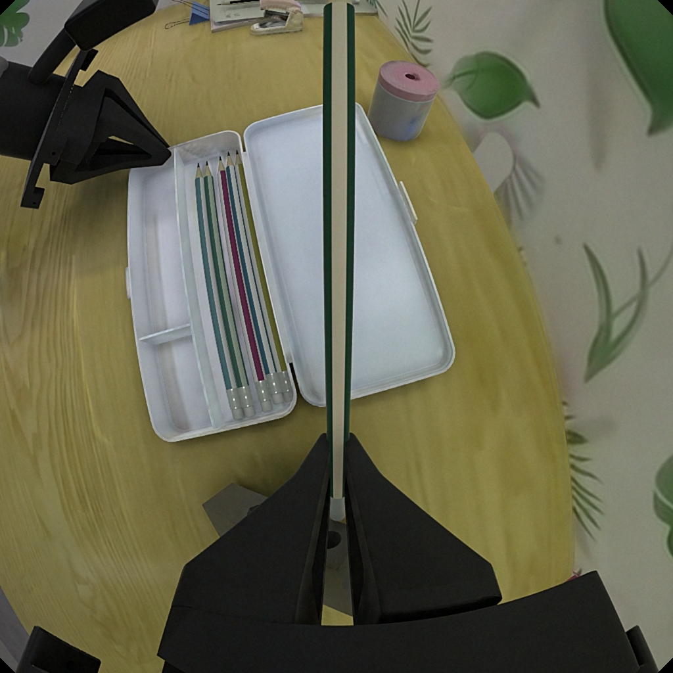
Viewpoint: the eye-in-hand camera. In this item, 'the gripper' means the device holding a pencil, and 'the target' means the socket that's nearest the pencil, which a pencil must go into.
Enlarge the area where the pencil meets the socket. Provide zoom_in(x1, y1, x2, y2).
zoom_in(270, 450, 380, 560)
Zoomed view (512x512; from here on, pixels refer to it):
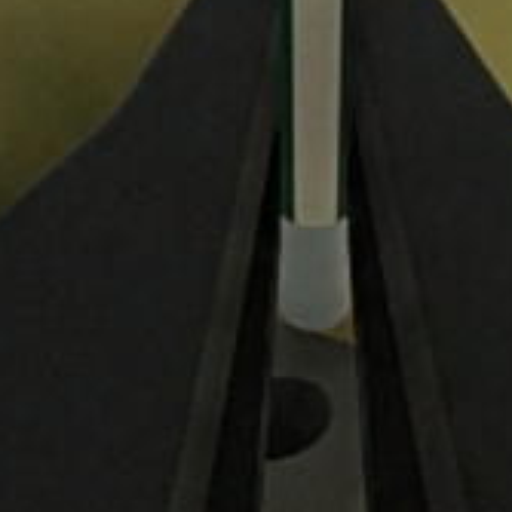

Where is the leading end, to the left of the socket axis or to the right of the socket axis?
Right

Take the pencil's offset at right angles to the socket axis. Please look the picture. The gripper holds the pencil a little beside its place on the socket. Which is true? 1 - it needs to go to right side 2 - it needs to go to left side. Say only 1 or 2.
2

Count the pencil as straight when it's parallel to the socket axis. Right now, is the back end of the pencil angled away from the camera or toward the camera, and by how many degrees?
Toward the camera, 16.5 degrees

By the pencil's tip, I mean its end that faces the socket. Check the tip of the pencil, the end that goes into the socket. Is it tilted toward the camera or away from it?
Away from it

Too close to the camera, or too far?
Too far.
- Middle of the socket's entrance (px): (274, 418)
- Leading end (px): (314, 305)
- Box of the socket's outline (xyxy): [215, 377, 333, 461]
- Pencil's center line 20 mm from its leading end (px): (314, 181)
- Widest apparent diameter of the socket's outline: 119 px
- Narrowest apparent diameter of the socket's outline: 81 px
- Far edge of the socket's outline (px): (262, 380)
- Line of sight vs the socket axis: 43.6°
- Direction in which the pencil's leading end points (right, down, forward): [0.00, 0.90, 0.44]
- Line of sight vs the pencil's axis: 32.1°
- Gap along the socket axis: 1.7 mm
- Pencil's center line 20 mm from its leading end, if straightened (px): (266, 145)
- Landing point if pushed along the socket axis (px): (317, 317)
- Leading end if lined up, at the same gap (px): (269, 406)
